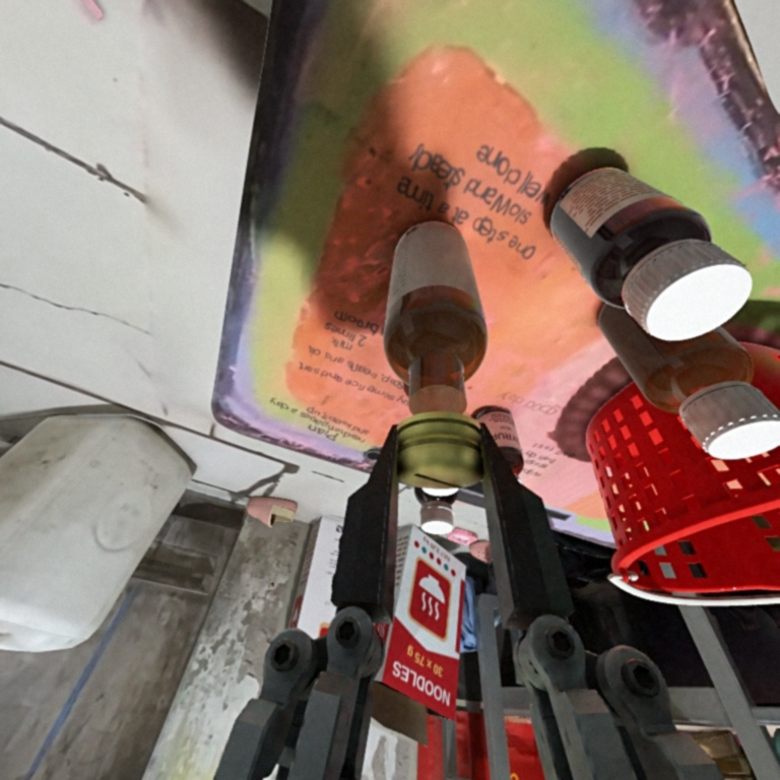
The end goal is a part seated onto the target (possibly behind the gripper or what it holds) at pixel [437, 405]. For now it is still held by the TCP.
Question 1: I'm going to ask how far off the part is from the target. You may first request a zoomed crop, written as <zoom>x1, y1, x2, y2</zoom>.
<zoom>370, 360, 550, 540</zoom>
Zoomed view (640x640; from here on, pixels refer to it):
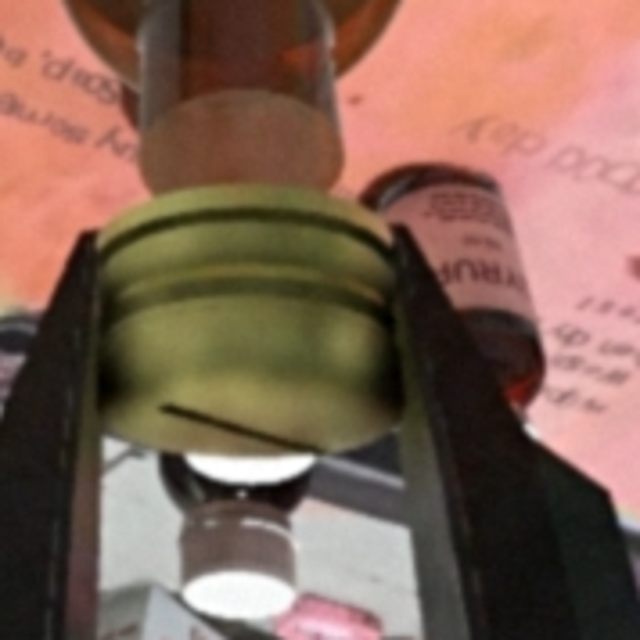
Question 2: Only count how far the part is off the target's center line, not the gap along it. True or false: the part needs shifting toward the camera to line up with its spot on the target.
True
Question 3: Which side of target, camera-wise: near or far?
Far.
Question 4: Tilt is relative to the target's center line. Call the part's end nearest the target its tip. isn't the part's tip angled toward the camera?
yes
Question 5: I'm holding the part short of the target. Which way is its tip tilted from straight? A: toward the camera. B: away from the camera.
A
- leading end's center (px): (241, 245)
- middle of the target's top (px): (240, 163)
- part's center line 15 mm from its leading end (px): (246, 388)
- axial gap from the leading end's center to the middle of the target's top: 9.9 mm
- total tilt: 14°
